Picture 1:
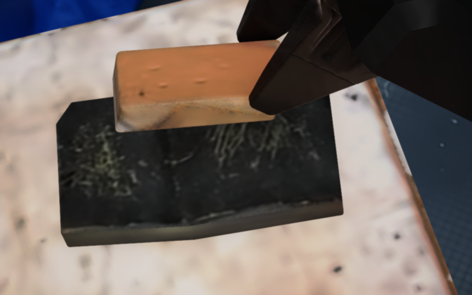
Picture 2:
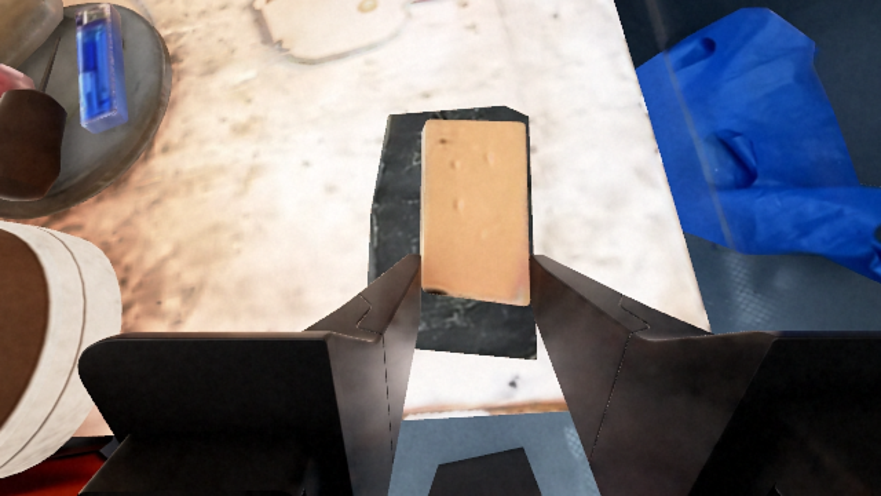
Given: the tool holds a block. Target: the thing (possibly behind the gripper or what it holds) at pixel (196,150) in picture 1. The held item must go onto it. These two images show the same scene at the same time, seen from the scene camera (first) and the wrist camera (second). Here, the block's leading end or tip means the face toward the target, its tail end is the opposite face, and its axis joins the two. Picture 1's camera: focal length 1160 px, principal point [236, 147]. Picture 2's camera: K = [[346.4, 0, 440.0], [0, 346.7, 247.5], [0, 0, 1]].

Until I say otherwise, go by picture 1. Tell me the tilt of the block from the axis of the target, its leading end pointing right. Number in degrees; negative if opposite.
-6

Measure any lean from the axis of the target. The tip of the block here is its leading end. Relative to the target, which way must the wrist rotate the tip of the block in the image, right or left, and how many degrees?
Right, 6 degrees

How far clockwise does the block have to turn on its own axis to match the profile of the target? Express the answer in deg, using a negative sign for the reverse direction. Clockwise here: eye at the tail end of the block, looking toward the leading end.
1

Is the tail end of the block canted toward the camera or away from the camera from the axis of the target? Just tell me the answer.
Away

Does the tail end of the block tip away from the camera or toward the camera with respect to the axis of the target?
Away

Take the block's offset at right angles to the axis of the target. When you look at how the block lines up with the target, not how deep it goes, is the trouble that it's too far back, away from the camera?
Yes

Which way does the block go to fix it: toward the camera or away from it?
Toward the camera, 8.6 mm.

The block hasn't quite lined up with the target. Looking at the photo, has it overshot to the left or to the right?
It has overshot to the right.

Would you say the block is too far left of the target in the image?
No
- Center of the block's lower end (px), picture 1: [197, 98]
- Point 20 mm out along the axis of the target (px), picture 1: [189, 117]
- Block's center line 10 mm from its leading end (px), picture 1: [195, 77]
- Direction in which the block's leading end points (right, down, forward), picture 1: [0.02, 0.77, 0.64]
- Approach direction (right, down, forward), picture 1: [0.10, 0.63, 0.77]
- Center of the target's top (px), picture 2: [448, 219]
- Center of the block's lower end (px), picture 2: [468, 210]
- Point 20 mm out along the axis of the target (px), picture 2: [443, 201]
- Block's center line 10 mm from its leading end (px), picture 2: [472, 202]
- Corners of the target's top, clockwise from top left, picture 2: [378, 110], [529, 103], [539, 359], [357, 351]
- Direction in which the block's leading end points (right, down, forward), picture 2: [-0.06, 0.16, 0.99]
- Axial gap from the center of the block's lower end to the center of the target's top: 19.7 mm
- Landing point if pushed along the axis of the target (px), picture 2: [470, 227]
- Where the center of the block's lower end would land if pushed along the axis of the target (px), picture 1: [203, 132]
